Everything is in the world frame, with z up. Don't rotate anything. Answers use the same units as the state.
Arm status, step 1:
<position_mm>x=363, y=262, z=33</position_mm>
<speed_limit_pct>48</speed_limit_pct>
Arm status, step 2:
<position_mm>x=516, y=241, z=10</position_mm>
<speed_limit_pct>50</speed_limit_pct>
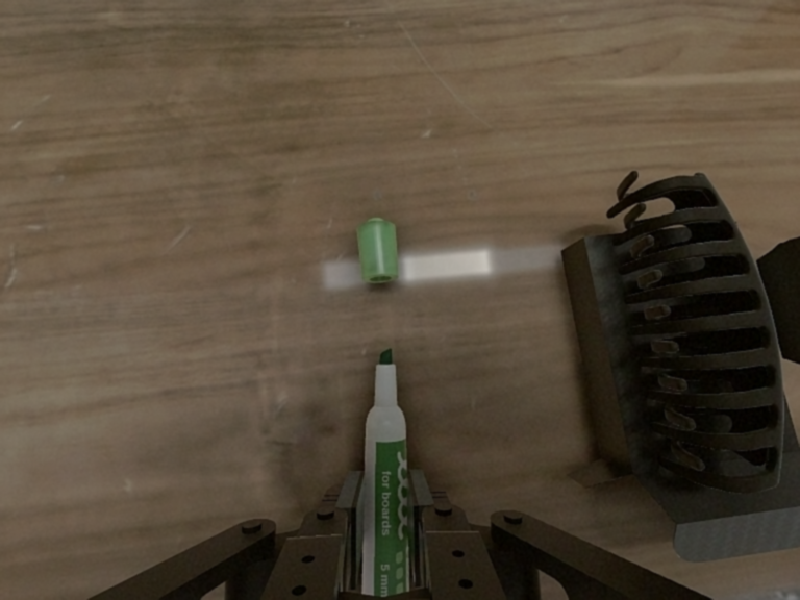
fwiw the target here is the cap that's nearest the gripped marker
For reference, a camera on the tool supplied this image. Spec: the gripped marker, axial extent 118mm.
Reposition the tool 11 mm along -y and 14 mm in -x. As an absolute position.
x=502, y=230, z=10
